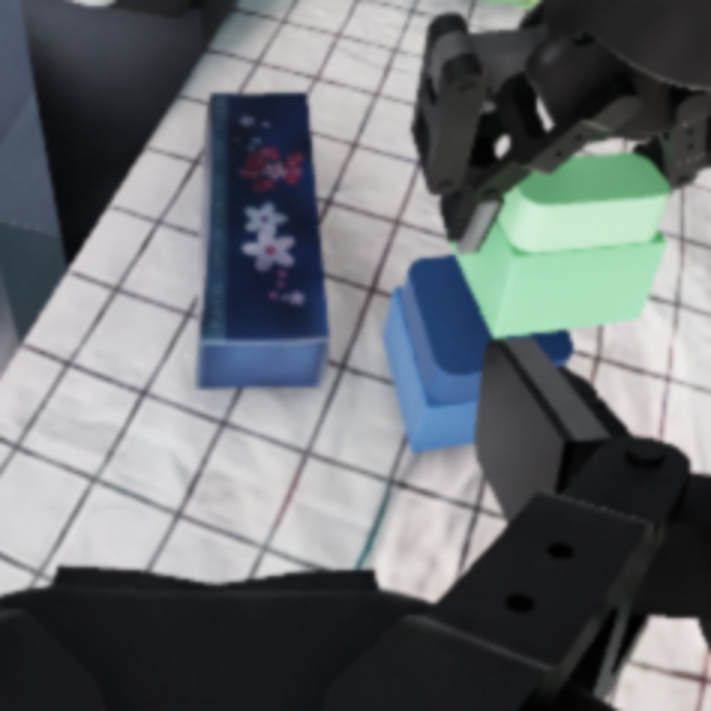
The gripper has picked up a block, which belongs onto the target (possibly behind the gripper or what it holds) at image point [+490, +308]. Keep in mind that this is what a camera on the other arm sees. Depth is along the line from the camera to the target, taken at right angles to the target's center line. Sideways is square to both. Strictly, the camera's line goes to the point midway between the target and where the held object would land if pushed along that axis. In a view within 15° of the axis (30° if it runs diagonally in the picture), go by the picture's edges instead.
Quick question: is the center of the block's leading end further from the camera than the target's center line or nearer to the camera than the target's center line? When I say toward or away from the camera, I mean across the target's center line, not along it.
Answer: Further
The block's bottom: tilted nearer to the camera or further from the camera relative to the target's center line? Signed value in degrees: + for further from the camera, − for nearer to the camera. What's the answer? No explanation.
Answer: -10
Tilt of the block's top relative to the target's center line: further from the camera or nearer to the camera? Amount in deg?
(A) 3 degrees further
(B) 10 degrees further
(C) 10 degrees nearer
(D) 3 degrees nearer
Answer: B
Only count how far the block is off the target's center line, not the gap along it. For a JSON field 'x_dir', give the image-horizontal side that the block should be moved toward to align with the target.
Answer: left
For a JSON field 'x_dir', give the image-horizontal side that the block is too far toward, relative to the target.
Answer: right
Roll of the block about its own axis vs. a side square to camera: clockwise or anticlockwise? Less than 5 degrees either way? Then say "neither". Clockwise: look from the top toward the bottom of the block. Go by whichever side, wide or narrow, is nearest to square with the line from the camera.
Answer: Anticlockwise
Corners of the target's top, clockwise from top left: (402, 258), (534, 244), (580, 358), (438, 379)
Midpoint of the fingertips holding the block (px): (543, 225)
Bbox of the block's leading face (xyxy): [444, 221, 640, 338]
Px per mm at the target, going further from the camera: 1.9
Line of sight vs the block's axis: 52 degrees
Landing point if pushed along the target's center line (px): (528, 305)
